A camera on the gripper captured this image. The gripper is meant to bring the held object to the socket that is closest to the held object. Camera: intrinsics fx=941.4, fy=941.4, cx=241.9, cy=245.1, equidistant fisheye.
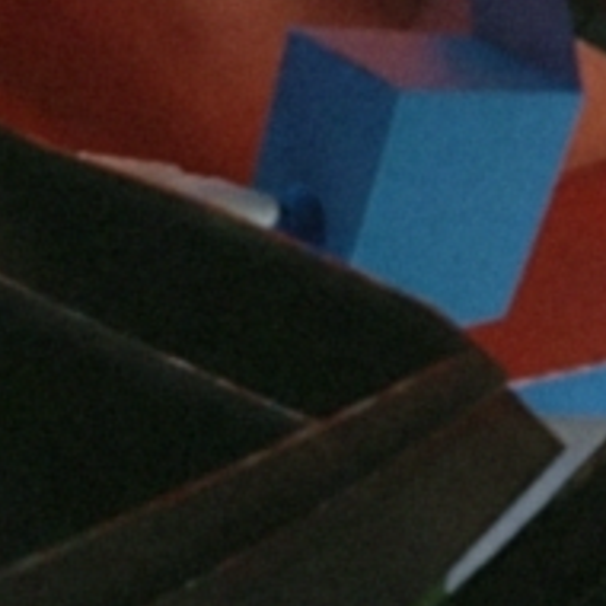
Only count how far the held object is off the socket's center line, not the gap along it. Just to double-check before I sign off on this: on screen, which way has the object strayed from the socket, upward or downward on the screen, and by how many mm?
Upward, 1.9 mm

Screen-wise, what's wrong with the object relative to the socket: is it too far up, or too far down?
It's too far up on the screen.

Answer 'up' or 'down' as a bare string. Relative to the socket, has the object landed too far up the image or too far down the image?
up

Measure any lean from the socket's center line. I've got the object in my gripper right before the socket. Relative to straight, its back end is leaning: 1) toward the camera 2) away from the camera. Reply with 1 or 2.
1

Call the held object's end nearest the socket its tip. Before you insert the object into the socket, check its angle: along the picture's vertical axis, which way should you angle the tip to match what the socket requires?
Up
